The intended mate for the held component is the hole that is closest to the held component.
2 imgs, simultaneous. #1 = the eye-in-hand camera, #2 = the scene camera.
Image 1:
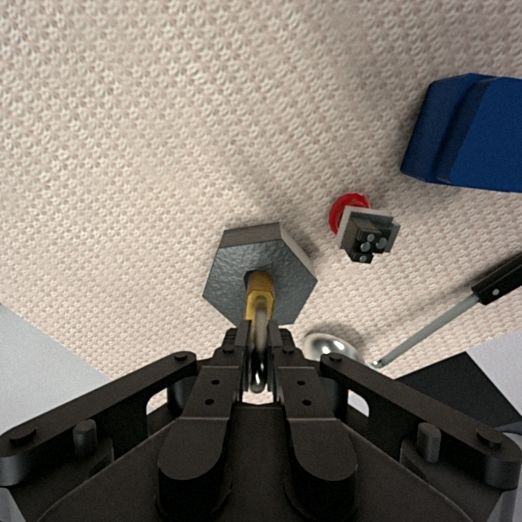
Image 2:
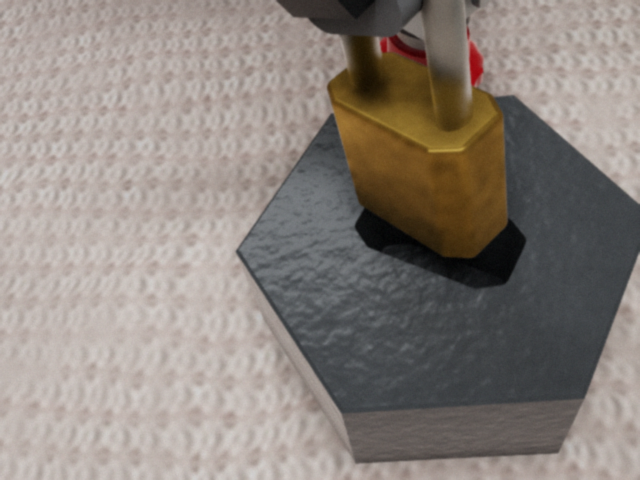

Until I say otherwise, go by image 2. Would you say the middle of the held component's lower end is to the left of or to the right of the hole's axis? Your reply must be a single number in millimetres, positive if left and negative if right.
+2.5
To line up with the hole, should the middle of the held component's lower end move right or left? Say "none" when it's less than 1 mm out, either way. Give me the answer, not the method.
Right
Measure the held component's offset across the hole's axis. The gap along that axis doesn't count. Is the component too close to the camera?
No.
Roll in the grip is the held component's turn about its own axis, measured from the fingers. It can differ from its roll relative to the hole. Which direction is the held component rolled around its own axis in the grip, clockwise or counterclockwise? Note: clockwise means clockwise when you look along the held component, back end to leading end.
Clockwise
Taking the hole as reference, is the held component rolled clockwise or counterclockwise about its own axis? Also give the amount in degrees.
Clockwise, 17°
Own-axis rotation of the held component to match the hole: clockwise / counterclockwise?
Counterclockwise
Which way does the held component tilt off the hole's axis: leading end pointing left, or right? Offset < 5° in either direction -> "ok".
Right
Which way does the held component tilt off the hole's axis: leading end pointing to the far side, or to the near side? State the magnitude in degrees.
Near side, 5°
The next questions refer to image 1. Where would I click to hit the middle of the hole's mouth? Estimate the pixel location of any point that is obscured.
(258, 289)
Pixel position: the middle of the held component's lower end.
(258, 292)
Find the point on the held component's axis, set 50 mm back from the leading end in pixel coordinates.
(258, 330)
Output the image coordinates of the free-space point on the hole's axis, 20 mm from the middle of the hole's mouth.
(258, 304)
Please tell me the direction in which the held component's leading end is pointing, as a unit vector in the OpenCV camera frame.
[-0.01, -0.35, 0.94]
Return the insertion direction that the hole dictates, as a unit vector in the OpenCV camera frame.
[0.01, -0.48, 0.88]
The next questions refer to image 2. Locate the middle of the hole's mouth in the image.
(438, 232)
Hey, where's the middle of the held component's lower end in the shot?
(427, 205)
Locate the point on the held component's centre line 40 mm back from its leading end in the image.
(403, 60)
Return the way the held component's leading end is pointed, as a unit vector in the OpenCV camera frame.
[0.22, 0.62, 0.75]
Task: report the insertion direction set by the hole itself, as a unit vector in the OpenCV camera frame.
[0.13, 0.55, 0.83]
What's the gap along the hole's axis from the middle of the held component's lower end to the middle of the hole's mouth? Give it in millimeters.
8.1 mm
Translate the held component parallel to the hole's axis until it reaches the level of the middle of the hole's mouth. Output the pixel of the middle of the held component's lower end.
(427, 226)
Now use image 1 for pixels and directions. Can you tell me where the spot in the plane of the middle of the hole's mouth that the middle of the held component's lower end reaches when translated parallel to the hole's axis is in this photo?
(258, 286)
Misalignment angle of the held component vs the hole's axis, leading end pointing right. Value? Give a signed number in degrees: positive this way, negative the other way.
-1
